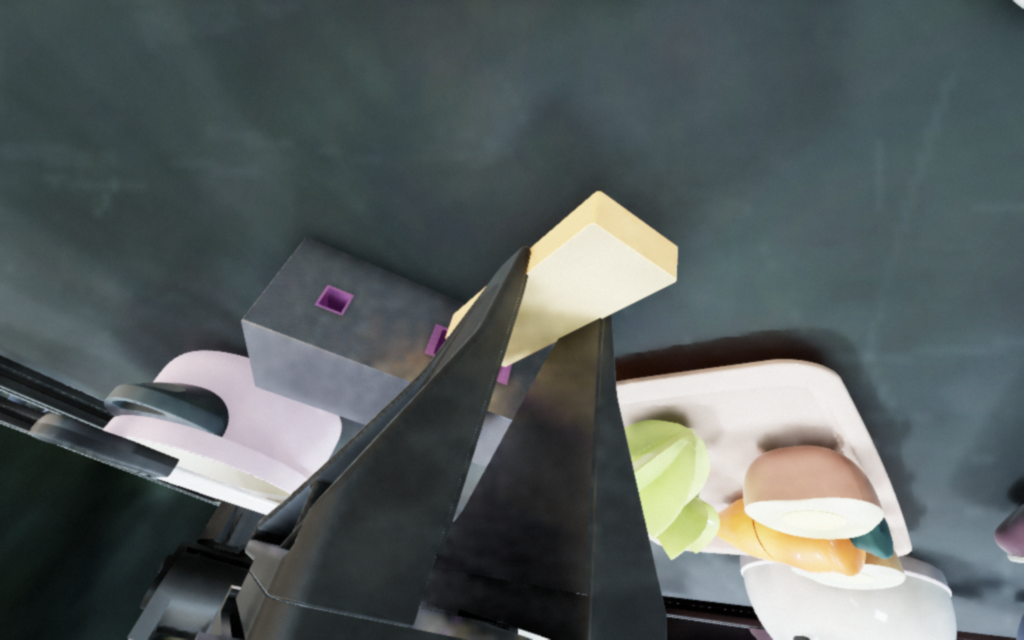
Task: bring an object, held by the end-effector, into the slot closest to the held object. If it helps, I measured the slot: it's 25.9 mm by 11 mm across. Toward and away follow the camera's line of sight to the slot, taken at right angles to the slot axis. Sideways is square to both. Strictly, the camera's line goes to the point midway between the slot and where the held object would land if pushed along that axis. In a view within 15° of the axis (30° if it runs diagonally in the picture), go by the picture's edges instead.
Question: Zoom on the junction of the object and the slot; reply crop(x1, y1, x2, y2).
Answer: crop(360, 100, 730, 470)
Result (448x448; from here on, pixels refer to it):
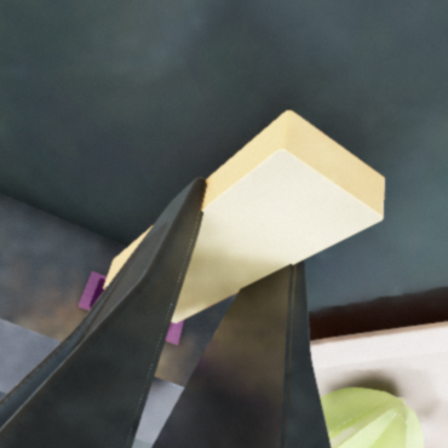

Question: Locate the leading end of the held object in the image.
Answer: (144, 292)

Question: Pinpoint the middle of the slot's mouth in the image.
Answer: (134, 307)

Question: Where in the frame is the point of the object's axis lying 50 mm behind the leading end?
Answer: (249, 222)

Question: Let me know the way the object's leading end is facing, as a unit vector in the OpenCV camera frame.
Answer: [-0.51, 0.34, 0.79]

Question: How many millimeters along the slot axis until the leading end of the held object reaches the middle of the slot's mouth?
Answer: 9.0 mm

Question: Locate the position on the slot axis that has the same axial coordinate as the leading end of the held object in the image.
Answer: (144, 293)

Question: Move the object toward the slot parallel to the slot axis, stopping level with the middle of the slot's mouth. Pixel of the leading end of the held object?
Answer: (134, 306)

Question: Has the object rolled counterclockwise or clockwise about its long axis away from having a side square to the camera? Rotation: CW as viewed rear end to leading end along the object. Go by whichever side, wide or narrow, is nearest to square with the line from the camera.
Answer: Counterclockwise

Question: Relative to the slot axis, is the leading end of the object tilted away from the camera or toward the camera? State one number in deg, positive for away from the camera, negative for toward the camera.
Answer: 5.1

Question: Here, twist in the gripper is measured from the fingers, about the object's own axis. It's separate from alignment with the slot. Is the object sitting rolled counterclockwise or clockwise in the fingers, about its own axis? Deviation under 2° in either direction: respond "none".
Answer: none

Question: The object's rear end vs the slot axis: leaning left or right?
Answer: Right

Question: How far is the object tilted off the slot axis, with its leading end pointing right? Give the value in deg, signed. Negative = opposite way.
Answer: -12.5

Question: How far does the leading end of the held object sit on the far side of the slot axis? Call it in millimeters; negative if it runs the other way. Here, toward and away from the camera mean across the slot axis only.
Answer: 0.4
